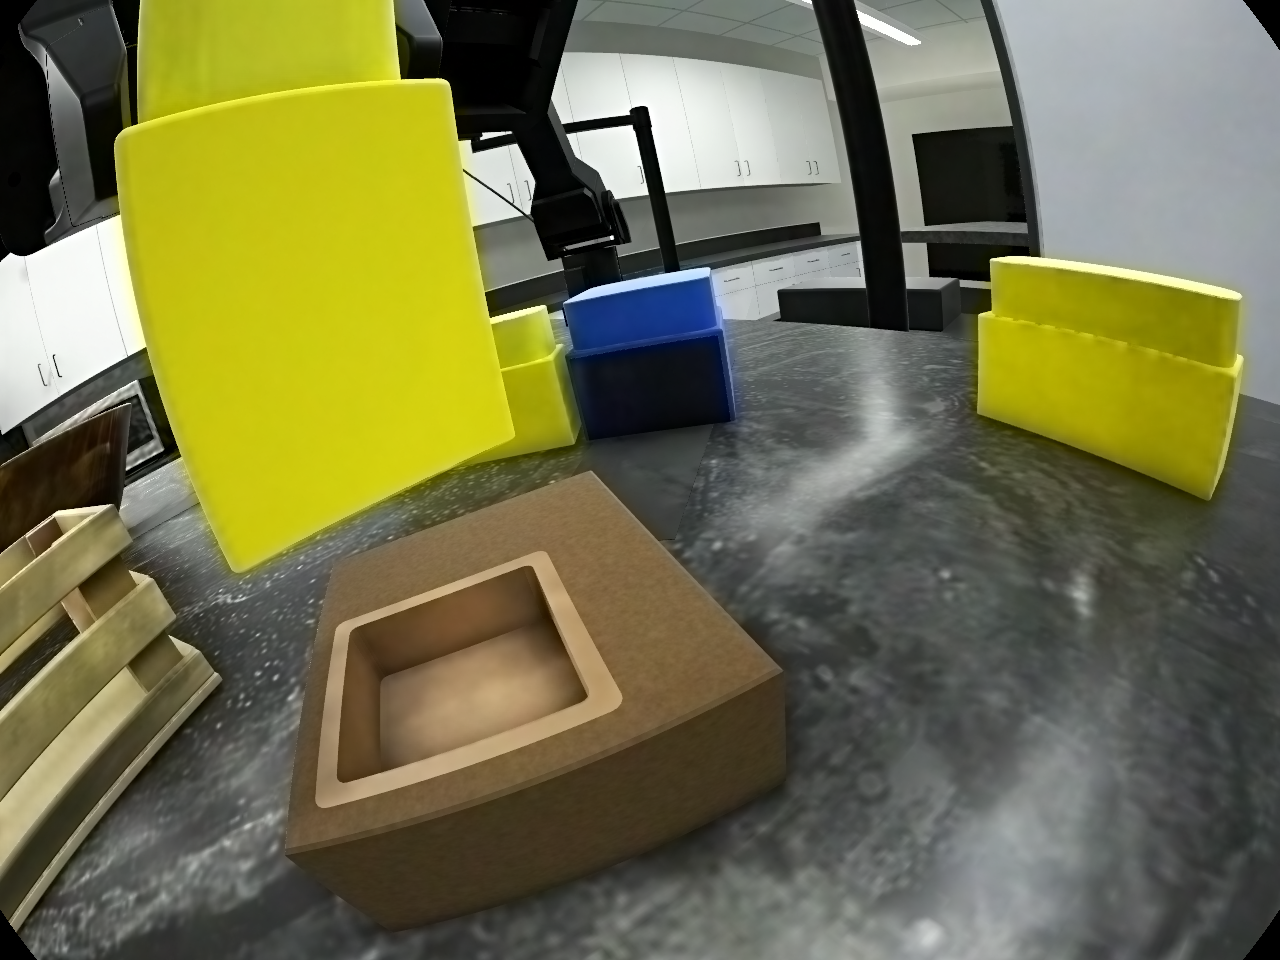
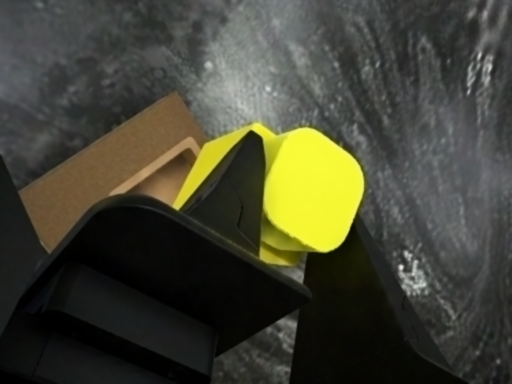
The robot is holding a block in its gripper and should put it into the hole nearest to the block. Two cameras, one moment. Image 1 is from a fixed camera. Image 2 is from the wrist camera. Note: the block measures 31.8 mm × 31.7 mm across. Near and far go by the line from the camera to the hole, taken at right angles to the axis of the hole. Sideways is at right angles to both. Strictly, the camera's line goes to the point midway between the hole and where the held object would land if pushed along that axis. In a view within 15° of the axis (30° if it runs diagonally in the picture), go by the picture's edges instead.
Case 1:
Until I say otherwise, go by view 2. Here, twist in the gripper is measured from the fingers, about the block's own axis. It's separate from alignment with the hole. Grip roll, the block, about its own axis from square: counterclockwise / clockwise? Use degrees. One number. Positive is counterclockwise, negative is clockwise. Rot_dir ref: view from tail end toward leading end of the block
1
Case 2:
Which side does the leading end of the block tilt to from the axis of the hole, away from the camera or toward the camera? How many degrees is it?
away, 1°
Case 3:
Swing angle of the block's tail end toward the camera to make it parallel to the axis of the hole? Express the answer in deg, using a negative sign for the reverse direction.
-1
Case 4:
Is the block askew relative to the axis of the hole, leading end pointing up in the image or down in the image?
down
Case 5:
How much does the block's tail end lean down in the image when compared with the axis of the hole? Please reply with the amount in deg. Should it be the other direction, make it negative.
-4
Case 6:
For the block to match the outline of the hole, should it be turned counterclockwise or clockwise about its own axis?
clockwise
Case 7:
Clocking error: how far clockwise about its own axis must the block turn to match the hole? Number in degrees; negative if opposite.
25
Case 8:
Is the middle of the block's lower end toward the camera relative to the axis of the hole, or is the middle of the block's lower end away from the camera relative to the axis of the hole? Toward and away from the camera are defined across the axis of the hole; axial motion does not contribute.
away
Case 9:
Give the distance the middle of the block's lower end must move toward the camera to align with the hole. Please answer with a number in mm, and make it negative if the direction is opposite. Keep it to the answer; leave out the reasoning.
3.4
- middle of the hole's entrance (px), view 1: [445, 660]
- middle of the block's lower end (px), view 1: [341, 468]
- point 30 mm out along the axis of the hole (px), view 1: [359, 483]
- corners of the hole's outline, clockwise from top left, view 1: [350, 629], [531, 563], [592, 697], [336, 785]
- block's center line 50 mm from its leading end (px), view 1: [258, 55]
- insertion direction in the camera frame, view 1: [0.20, 0.88, 0.42]
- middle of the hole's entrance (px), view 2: [180, 206]
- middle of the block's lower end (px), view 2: [222, 201]
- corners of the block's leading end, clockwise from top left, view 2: [205, 141], [273, 185], [239, 261], [165, 220]
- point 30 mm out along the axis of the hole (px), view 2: [209, 207]
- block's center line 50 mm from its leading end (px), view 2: [300, 191]
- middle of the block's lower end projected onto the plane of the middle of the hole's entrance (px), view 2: [188, 201]
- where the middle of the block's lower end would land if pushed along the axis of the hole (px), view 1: [445, 677]
